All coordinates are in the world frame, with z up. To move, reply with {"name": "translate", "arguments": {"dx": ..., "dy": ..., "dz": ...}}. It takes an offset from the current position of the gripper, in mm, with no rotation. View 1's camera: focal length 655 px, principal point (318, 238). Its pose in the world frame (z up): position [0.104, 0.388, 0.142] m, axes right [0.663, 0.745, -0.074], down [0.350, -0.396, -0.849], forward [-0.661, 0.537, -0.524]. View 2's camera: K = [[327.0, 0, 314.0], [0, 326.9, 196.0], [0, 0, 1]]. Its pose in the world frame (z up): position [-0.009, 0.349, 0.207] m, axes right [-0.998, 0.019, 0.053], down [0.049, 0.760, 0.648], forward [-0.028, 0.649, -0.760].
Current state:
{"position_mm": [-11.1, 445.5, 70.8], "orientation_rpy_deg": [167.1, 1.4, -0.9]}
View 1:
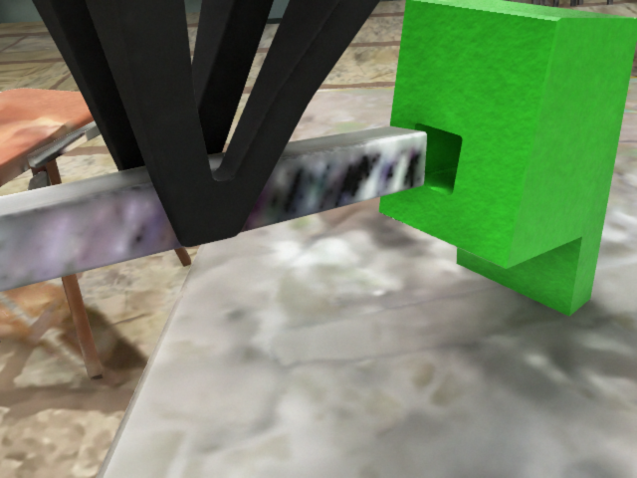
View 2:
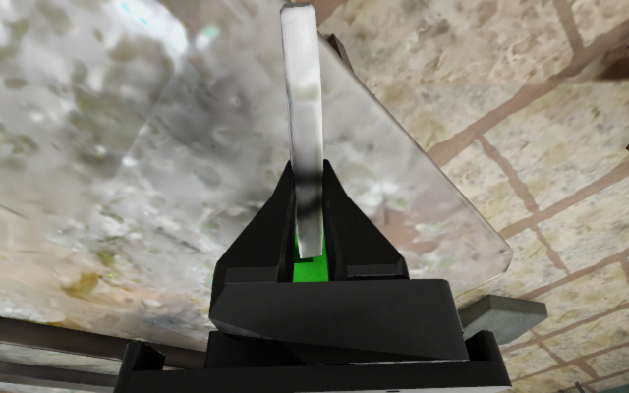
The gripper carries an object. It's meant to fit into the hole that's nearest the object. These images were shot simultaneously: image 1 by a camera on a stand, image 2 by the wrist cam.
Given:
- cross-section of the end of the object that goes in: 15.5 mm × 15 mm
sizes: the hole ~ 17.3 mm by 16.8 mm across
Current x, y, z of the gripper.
[-11.1, 445.5, 70.8]
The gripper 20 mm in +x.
{"name": "translate", "arguments": {"dx": 20.0, "dy": 0.0, "dz": 0.0}}
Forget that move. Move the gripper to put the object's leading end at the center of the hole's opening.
{"name": "translate", "arguments": {"dx": 5.8, "dy": 4.6, "dz": -1.2}}
